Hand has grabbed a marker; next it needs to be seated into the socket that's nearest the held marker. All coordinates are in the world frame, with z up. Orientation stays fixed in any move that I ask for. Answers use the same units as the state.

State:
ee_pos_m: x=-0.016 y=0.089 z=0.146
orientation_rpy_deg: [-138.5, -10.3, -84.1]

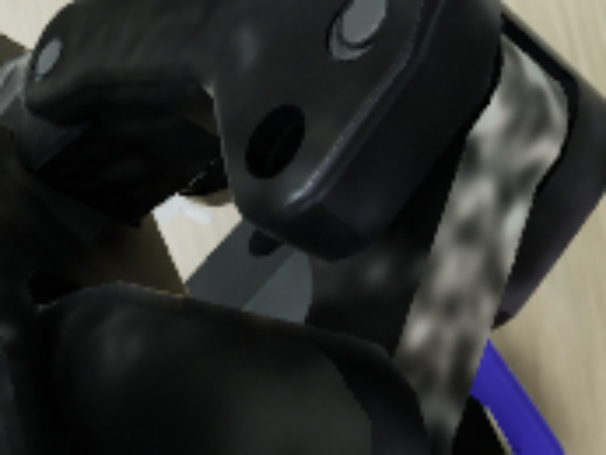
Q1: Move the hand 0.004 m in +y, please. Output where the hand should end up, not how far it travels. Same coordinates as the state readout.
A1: x=-0.016 y=0.093 z=0.146
